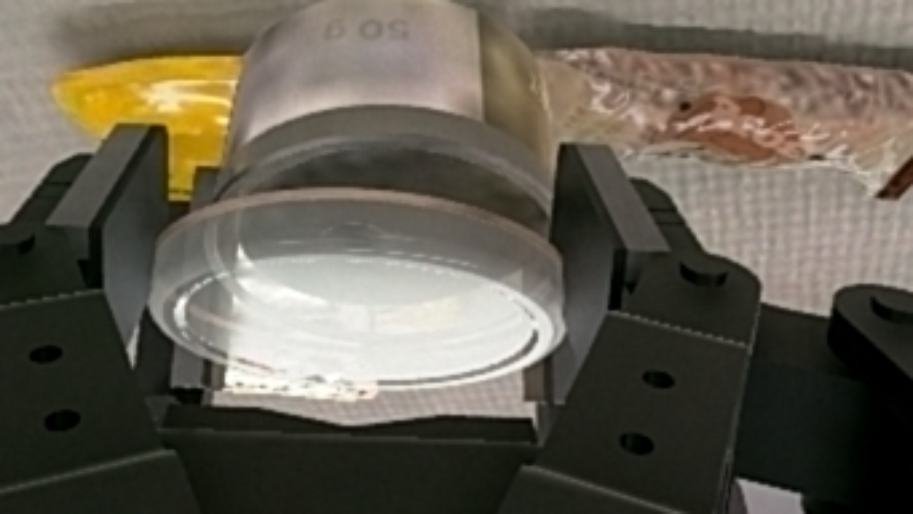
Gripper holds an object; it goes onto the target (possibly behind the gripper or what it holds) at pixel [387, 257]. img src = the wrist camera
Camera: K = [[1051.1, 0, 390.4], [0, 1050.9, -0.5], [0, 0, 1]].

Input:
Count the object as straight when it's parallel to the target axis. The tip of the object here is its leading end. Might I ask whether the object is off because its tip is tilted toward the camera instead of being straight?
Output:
Yes
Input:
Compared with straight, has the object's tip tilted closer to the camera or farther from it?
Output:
Closer to the camera.
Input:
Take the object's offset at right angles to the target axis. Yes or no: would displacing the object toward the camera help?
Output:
No
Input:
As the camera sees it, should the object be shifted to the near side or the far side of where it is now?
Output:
the far side
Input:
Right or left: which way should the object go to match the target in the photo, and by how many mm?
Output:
Right, 4.1 mm
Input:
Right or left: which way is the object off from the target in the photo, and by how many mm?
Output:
Left, 4.1 mm
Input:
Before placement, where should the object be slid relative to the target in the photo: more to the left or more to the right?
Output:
It should be slid more to the right.
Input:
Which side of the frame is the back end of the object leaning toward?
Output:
Left
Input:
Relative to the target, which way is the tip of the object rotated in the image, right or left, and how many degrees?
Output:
Right, 2 degrees
